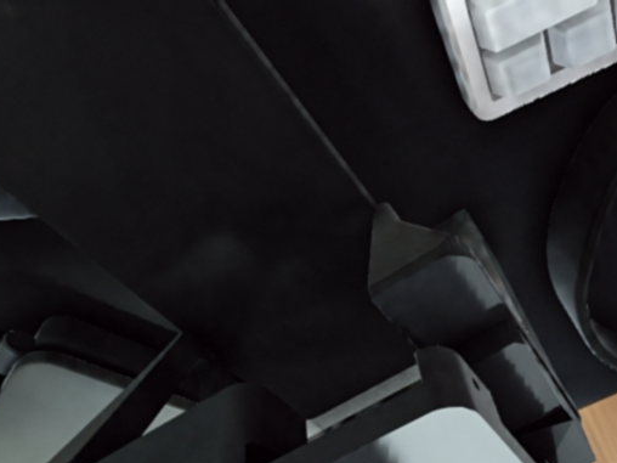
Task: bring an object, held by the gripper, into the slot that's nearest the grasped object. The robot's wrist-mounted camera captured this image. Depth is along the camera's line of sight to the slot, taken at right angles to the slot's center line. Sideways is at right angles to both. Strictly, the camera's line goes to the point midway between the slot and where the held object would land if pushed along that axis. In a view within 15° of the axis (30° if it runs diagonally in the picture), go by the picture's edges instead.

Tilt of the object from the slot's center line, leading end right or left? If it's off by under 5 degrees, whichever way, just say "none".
none
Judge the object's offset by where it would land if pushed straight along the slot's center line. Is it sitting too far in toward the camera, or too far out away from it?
Too far out away from it
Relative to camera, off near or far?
Far
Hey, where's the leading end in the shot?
[380, 375]
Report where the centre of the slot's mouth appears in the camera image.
[386, 380]
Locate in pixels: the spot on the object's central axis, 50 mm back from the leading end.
[301, 294]
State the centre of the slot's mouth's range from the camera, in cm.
22.6 cm
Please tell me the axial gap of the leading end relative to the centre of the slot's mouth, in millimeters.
2.9 mm
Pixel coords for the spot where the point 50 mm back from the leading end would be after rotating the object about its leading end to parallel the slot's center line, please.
[301, 294]
